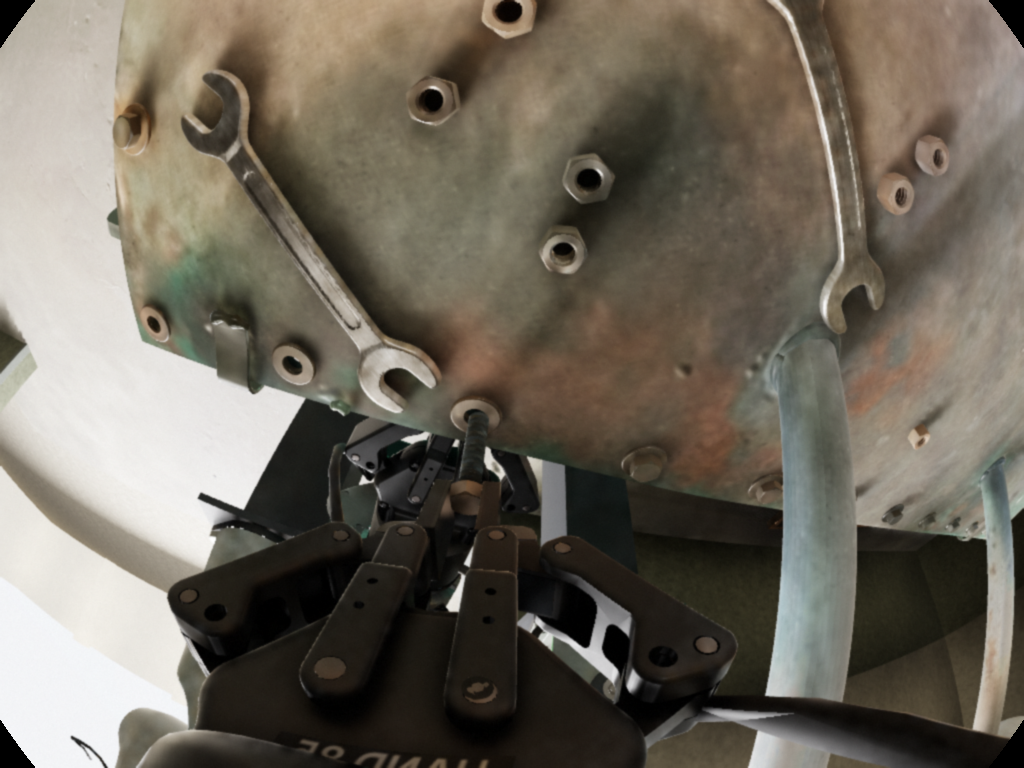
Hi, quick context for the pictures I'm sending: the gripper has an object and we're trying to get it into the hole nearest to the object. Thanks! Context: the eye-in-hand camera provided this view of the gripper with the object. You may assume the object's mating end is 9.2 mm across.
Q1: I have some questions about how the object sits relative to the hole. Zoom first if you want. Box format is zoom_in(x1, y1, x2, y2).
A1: zoom_in(420, 370, 540, 490)
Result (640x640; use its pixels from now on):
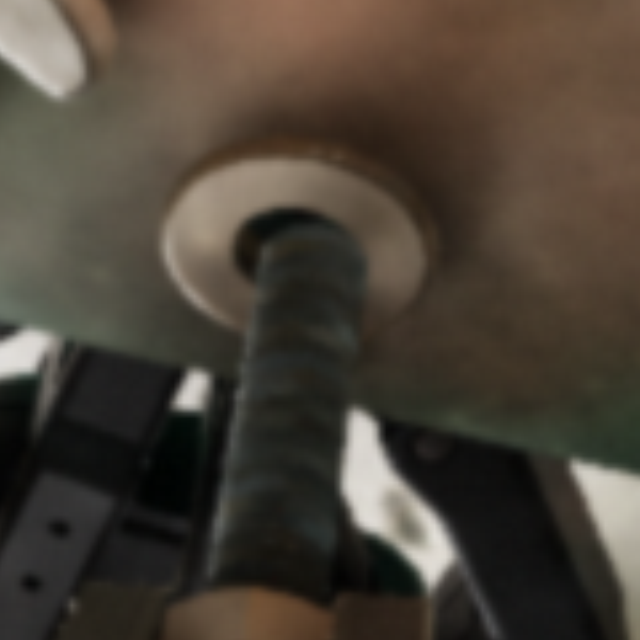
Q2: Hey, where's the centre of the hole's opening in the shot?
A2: (296, 253)
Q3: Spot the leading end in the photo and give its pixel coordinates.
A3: (315, 257)
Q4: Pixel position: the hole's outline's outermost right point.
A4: (361, 265)
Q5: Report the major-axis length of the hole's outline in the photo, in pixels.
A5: 131
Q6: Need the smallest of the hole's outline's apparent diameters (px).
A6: 93
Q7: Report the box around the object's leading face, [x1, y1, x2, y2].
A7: [262, 218, 369, 294]
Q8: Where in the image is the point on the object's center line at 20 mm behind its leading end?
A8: (289, 437)
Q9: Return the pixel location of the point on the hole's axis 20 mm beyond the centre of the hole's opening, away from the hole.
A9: (265, 426)
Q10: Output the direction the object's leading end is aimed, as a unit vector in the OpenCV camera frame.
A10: [0.05, -0.64, 0.77]
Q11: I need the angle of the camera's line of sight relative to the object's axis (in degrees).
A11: 45
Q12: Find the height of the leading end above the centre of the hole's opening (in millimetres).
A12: 3
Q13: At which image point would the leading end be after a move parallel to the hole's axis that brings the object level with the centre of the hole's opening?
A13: (319, 234)
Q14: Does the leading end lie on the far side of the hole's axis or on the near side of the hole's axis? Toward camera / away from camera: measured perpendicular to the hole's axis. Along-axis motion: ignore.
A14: near side
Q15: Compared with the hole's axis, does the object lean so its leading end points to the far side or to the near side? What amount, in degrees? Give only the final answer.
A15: 1° to the near side
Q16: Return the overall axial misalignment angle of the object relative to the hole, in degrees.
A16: 1
